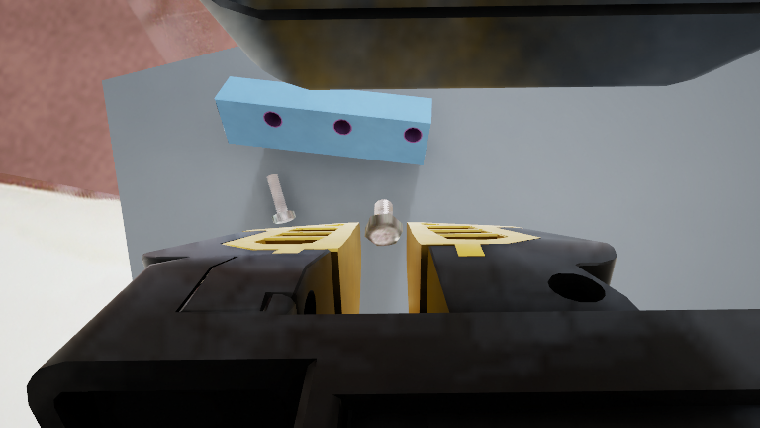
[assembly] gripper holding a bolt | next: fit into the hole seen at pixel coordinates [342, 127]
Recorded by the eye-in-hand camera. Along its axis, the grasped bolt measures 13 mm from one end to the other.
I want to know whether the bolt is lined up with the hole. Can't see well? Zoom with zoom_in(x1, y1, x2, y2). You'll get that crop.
zoom_in(290, 100, 500, 310)
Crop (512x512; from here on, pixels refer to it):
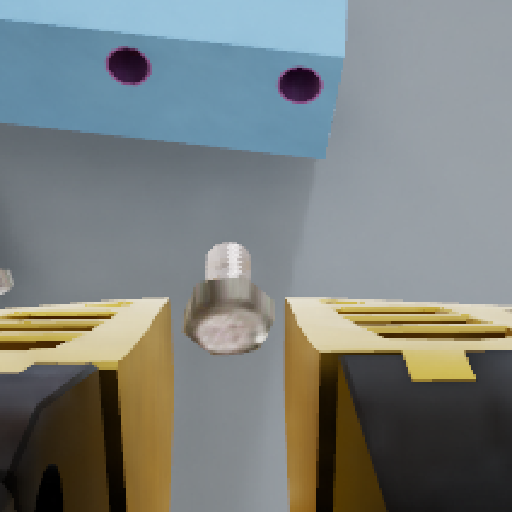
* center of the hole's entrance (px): x=128, y=66
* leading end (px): x=228, y=258
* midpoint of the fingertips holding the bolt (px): x=228, y=334
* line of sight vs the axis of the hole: 38 deg
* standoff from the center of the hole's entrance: 39.2 mm
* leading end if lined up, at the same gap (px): x=78, y=241
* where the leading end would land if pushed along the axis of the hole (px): x=252, y=80
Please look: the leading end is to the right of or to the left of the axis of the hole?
right
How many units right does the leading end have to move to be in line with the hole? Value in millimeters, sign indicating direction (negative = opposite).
-20.1
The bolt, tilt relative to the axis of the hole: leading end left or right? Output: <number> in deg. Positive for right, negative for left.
-5
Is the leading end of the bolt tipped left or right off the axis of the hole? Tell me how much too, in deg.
left, 5 deg
